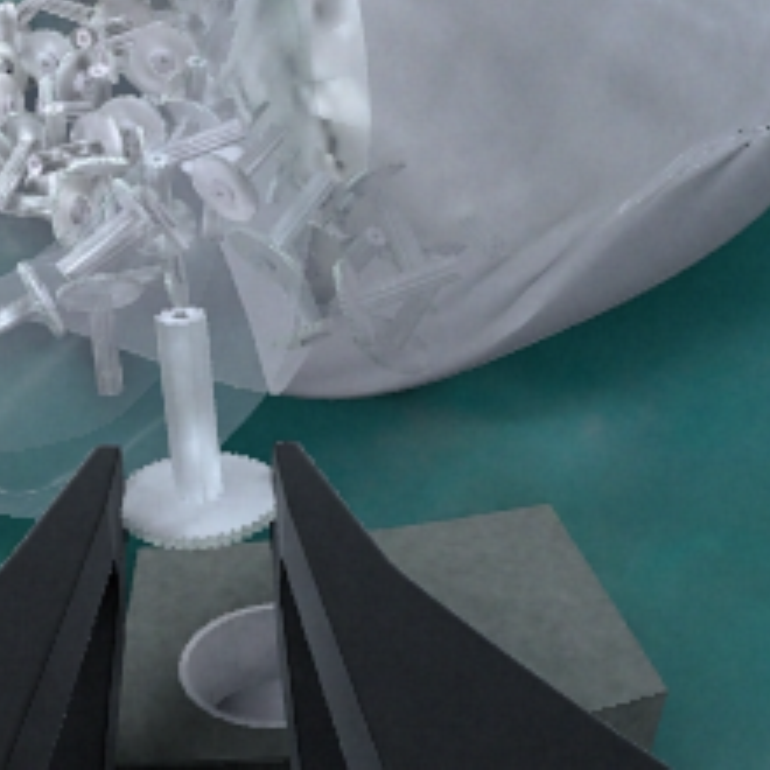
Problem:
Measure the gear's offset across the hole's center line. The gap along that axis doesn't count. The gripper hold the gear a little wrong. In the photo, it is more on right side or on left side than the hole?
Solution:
Left side

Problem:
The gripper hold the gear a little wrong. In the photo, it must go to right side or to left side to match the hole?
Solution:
Right side
